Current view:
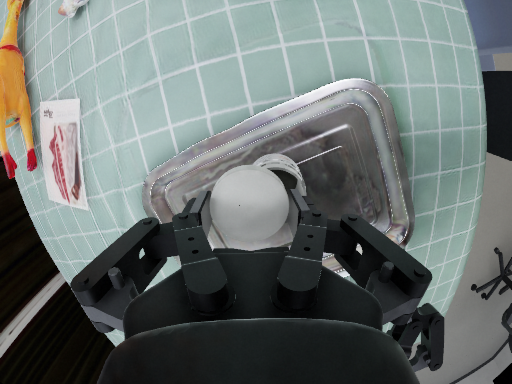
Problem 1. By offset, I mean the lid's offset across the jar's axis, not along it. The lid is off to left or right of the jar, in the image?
Left
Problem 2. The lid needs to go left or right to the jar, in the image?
Right
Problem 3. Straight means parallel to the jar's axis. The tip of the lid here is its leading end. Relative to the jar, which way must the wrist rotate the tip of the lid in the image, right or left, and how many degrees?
Right, 5 degrees
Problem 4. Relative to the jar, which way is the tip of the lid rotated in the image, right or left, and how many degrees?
Left, 5 degrees
